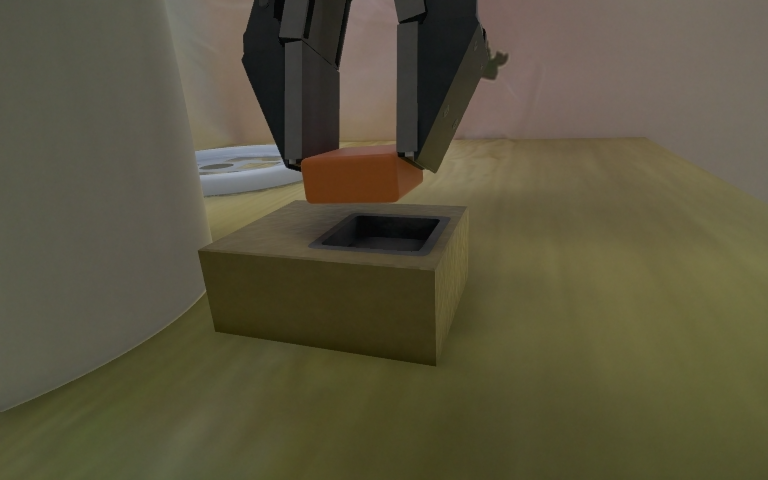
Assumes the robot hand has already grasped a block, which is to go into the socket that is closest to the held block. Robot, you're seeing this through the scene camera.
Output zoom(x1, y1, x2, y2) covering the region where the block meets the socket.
zoom(230, 120, 470, 360)
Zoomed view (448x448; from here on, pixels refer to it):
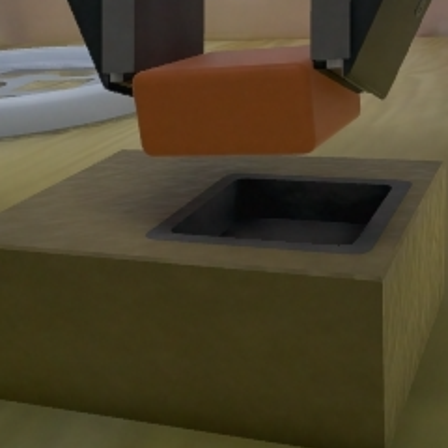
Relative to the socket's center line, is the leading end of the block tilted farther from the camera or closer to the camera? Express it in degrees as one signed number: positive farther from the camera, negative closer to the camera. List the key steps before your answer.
If it were straight, the block would be seen about 76° from end-on
It's seen about 79° from end-on
Its upper end leans 79 - 76 = 3° farther from the camera, so its leading end points closer to the camera
So: -3
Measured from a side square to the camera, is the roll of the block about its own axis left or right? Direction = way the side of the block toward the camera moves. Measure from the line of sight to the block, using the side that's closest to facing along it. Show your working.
Across its leading end, its midline runs from (181, 140) to (340, 136)
Square to the camera, that would run from (172, 147) to (343, 129)
So it's rolled about 23° left
So: Left
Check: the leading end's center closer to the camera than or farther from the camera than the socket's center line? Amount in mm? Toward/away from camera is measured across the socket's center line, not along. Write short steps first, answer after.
Leading end at (258, 138), socket at (287, 207)
Gap along the axis ≈ 14.0 mm
Pushed straight in, it lands at (263, 212)
Its miss has a component of 3.3 px closer to the camera
Scale that way ≈ 1.74 px/mm
Offset = 3.3 / 1.74 = 1.9 mm
So: 1.9 mm closer
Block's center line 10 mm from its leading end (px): (251, 82)
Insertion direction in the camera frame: [0.05, 0.94, 0.34]
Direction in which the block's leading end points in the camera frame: [0.10, 0.95, 0.30]
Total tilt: 4°
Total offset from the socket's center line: 5.0 mm
